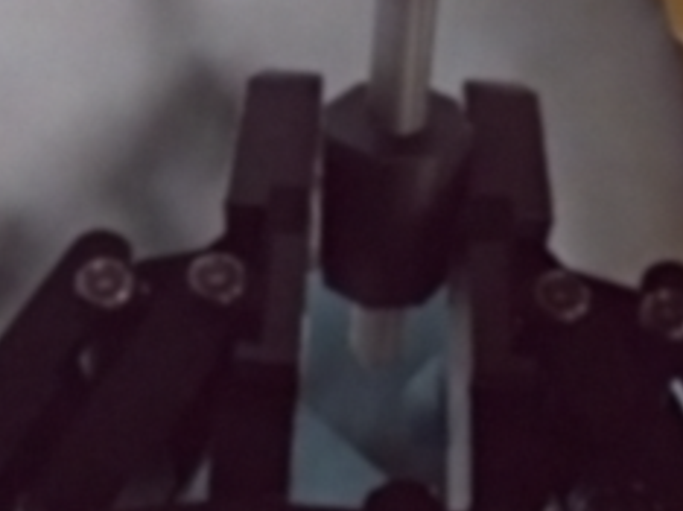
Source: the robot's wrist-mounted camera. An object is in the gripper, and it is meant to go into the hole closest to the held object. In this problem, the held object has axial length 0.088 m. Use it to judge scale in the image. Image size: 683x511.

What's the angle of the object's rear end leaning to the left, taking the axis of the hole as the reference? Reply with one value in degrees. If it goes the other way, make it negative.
-8
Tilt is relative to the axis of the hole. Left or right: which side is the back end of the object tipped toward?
Right
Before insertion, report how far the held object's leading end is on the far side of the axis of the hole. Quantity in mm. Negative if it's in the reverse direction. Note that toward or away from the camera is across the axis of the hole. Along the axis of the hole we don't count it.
4
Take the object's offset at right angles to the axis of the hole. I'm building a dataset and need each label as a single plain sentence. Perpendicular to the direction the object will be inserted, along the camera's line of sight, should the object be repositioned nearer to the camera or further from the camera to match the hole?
It should be repositioned nearer to the camera.
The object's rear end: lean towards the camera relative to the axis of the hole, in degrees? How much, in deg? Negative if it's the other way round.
1
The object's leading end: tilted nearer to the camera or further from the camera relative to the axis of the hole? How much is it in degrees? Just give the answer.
1° further
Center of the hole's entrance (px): (479, 401)
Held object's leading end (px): (375, 360)
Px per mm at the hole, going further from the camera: 6.2
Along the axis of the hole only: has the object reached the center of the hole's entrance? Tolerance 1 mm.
No
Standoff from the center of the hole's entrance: 5 mm
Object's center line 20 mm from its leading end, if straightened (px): (360, 230)
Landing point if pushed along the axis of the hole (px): (378, 387)
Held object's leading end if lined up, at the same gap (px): (479, 374)
